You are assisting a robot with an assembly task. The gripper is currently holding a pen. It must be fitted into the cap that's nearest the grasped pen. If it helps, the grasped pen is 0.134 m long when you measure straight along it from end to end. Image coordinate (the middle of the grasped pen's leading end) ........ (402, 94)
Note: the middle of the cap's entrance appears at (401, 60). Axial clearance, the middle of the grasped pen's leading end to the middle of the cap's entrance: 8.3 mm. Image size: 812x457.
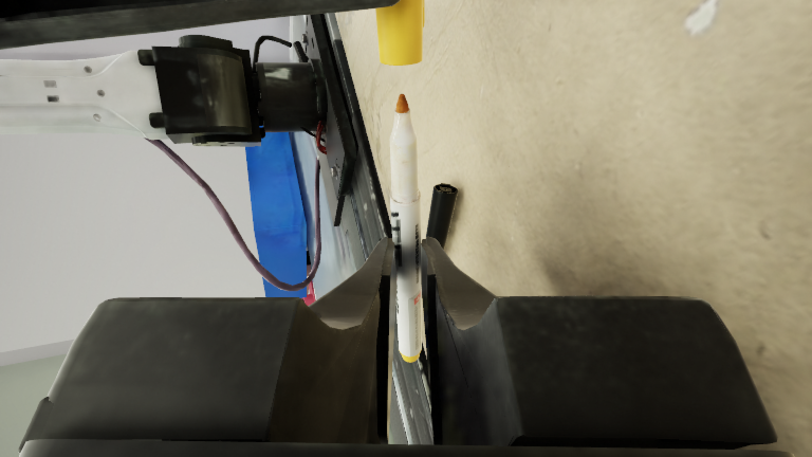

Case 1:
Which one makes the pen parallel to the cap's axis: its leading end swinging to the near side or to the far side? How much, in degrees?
10 degrees to the far side

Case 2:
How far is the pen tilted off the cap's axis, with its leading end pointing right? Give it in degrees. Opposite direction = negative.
0
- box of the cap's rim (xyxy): [382, 56, 419, 65]
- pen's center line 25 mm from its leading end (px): (404, 172)
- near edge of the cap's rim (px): (401, 65)
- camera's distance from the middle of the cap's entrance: 11.1 cm
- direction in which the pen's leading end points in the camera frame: [-0.02, -0.73, -0.69]
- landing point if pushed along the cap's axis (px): (400, 61)
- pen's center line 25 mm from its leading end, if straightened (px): (405, 179)
